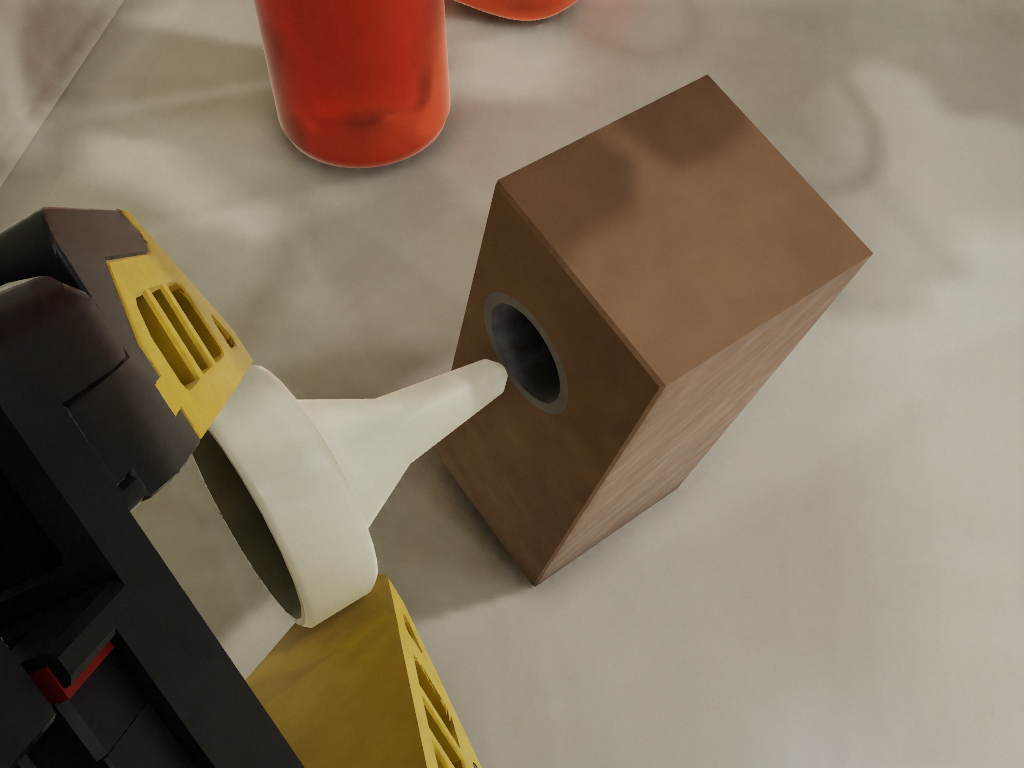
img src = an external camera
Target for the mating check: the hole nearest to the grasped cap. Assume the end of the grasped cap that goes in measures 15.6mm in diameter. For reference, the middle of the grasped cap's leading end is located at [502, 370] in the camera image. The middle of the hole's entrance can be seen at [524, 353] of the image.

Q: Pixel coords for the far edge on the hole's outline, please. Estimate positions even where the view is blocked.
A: [506, 364]
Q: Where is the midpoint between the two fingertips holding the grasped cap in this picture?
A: [286, 483]
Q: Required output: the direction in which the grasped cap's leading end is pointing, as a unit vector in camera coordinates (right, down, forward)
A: [0.80, -0.45, 0.40]
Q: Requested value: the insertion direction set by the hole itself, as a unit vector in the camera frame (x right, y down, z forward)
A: [0.80, -0.47, 0.38]
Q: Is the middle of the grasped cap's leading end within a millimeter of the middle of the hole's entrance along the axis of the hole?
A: No
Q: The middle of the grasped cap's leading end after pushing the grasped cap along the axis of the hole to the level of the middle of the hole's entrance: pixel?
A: [518, 361]
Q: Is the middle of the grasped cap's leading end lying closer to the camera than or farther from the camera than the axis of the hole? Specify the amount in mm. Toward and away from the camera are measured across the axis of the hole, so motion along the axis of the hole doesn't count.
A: 3.9 mm farther
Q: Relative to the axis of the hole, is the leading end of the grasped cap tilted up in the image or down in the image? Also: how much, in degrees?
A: 1° down
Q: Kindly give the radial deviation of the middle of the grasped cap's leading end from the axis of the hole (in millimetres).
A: 3.9
